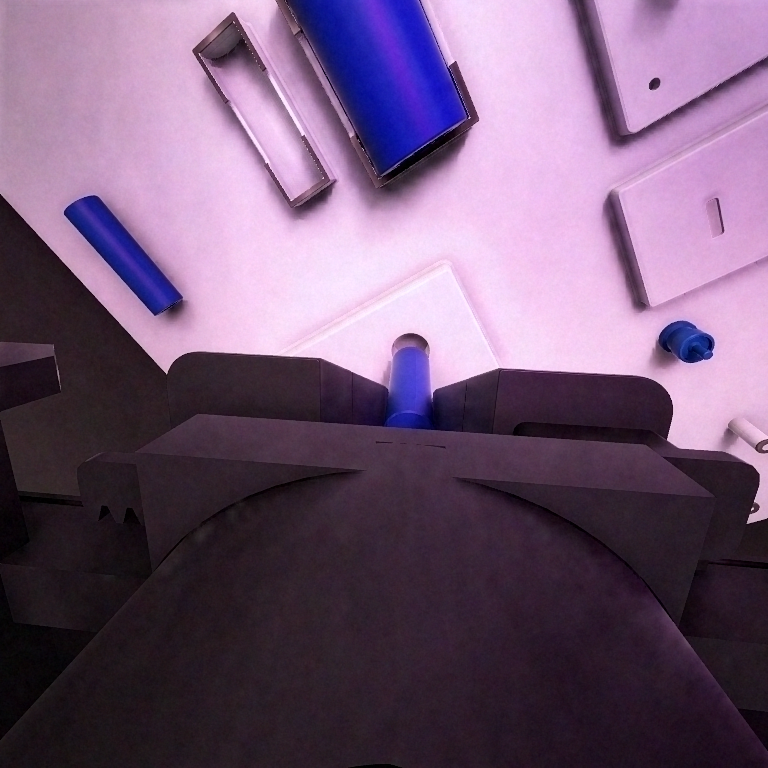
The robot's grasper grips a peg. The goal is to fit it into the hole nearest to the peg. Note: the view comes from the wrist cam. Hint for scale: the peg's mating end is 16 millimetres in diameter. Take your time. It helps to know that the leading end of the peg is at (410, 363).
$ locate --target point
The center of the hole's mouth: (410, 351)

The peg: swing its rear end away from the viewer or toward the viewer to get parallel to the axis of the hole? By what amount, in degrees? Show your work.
If it were straight, the peg would be seen about 26° from end-on
It's seen about 26° from end-on
Its rear end leans 26 - 26 = 0°
Answer: 0°
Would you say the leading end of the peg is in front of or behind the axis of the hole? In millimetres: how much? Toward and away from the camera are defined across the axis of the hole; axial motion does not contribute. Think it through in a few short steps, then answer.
Leading end at (410, 363), hole at (410, 351)
Gap along the axis ≈ 8.2 mm
Pushed straight in, it lands at (410, 355)
Its miss has a component of 4.0 px away from the viewer
Scale that way ≈ 2.06 px/mm
Offset = 4.0 / 2.06 = 1.9 mm
Answer: 1.9 mm behind
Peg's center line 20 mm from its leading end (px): (409, 386)
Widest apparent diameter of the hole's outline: 38 px
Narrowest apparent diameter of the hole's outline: 35 px
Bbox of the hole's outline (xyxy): [391, 333, 429, 368]
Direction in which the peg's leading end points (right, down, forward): [0.07, -0.49, 0.87]
